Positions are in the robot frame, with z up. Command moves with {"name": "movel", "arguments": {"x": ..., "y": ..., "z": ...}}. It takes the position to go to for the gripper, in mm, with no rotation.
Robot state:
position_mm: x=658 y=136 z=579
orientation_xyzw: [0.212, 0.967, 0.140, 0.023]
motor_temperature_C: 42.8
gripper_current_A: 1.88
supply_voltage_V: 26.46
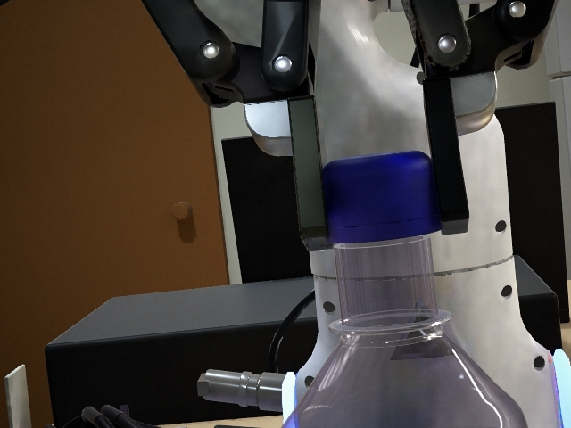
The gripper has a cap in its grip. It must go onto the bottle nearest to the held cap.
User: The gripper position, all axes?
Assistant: x=658 y=136 z=579
